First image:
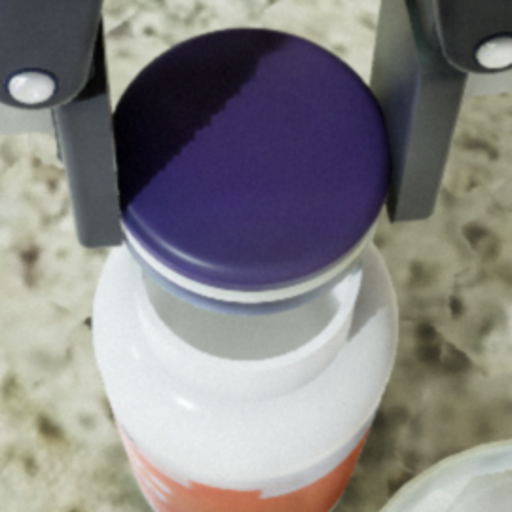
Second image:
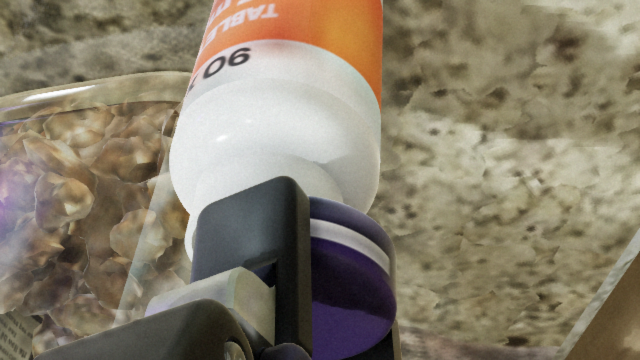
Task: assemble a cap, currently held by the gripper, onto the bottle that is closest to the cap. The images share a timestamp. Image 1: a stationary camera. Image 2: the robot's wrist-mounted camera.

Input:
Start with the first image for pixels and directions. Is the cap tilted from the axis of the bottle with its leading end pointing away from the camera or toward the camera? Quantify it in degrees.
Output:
1° away

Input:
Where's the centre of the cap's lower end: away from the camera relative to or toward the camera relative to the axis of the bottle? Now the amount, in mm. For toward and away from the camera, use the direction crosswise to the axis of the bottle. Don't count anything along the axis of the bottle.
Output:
9.7 mm away

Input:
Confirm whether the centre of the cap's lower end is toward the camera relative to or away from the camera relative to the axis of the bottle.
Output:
away

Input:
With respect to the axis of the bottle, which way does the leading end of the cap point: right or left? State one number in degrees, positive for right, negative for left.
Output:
-1
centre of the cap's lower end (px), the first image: [246, 188]
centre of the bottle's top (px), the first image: [246, 258]
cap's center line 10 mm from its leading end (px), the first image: [248, 158]
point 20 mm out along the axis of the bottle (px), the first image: [247, 198]
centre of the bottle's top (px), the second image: [262, 251]
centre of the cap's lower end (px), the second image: [302, 255]
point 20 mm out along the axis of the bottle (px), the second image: [249, 329]
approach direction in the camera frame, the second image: [0.07, -0.71, 0.70]
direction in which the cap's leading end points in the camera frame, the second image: [0.07, -0.73, 0.68]
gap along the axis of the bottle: 3.3 mm
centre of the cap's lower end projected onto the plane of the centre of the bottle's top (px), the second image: [303, 243]
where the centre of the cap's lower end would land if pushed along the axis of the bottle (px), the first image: [246, 198]

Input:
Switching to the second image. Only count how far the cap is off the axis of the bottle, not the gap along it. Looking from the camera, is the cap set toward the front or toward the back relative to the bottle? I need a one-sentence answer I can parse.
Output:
It is set toward the front.

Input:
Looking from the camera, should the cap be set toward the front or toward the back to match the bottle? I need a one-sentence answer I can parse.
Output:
It should be set toward the back.
